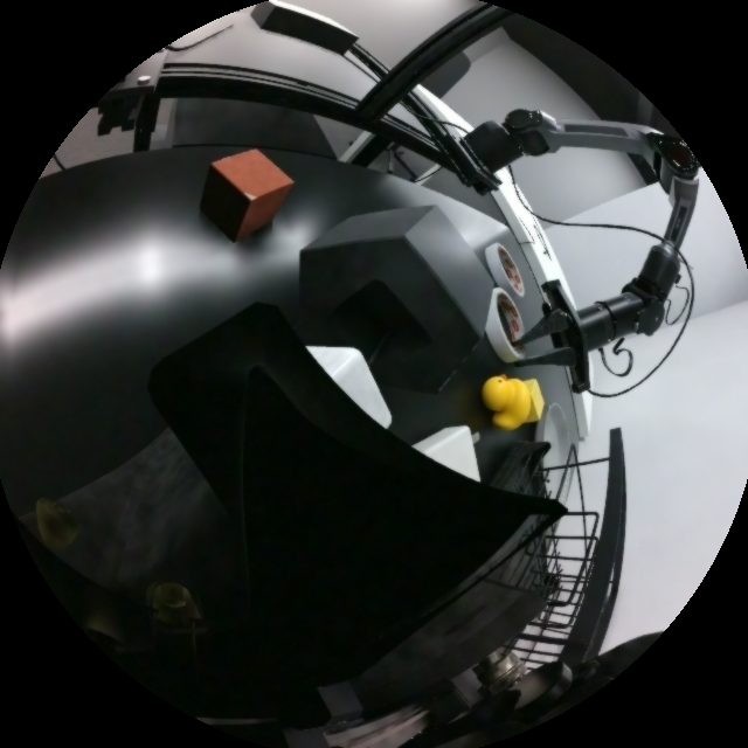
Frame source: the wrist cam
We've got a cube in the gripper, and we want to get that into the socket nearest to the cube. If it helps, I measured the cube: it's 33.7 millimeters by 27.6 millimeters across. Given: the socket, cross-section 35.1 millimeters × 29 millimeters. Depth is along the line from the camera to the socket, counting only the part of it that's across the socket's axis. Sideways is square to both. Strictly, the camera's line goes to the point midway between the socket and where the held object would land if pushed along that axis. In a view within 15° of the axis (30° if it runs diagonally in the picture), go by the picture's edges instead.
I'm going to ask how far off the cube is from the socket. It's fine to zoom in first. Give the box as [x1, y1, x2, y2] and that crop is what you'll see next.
[250, 180, 520, 450]
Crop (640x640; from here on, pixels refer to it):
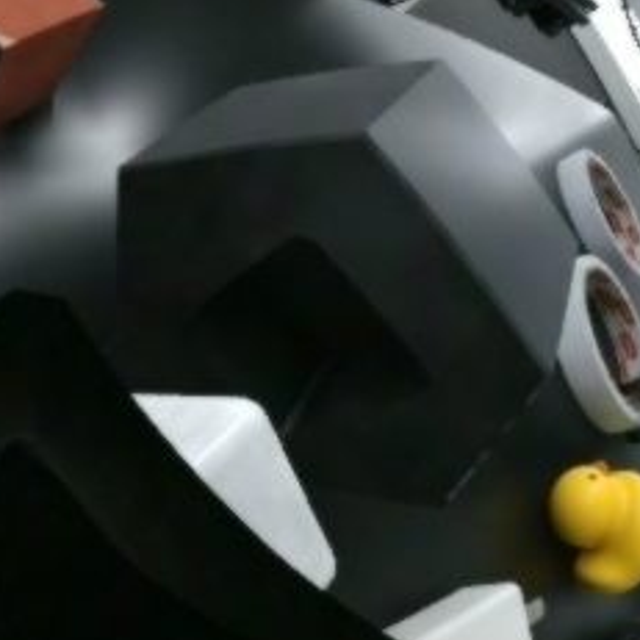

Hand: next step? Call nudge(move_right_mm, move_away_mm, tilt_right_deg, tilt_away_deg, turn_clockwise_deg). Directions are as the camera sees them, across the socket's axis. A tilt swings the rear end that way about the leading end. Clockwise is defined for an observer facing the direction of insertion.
nudge(-0.2, -0.4, 9, -1, -20)

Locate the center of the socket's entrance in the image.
(294, 352)

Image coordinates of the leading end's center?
(215, 472)

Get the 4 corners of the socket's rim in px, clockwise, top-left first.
(172, 328), (302, 227), (439, 385), (288, 443)

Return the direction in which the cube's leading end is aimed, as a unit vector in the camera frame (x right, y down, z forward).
[0.56, -0.63, 0.54]

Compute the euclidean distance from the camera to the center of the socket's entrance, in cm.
9.7 cm

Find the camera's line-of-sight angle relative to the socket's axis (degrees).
49 degrees

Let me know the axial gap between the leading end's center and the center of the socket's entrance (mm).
24 mm
